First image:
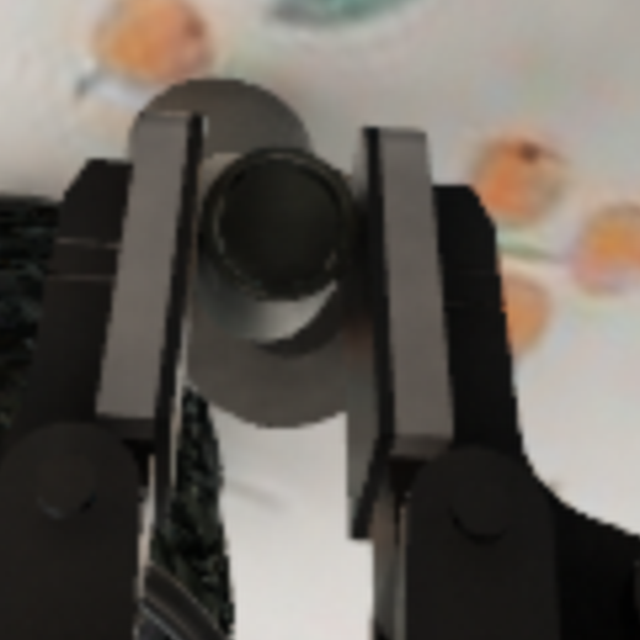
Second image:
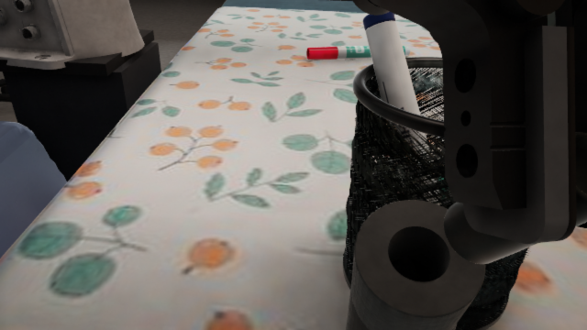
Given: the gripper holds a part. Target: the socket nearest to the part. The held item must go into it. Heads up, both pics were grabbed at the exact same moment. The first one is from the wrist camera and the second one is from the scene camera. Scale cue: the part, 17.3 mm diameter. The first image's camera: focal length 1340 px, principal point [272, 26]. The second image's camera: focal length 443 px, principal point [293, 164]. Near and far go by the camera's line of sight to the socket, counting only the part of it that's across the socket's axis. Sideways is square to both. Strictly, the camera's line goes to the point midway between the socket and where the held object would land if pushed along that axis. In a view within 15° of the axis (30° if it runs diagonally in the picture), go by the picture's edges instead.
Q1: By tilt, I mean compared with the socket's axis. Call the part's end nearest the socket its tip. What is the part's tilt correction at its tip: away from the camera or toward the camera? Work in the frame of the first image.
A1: The tip needs 18.1° toward the camera.

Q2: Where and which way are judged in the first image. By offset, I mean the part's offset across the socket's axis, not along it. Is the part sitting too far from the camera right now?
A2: No

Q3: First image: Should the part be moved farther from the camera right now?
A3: Yes

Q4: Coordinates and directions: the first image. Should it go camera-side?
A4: No.

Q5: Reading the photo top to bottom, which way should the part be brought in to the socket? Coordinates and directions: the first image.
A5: Toward the bottom

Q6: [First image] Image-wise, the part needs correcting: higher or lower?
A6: Lower

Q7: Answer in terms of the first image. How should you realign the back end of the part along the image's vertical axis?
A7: Tilt it down

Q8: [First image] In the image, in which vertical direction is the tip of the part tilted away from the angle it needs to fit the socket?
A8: Down
